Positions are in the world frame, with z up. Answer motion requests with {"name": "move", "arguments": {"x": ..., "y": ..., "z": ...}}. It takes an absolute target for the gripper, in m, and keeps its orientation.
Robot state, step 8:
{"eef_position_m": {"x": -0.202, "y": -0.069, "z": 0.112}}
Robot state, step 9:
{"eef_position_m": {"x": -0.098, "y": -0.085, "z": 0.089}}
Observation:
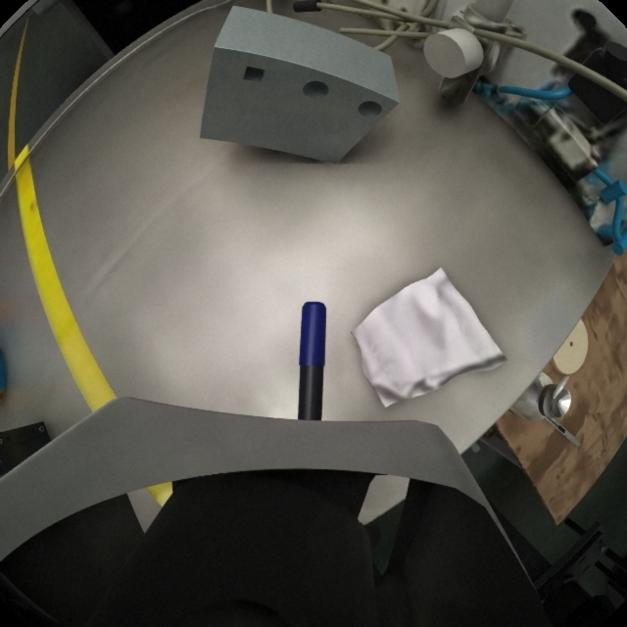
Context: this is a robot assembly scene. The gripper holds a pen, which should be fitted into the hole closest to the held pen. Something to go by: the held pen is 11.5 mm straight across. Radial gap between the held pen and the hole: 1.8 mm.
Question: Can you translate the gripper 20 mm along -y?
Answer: {"name": "move", "arguments": {"x": -0.098, "y": -0.105, "z": 0.089}}
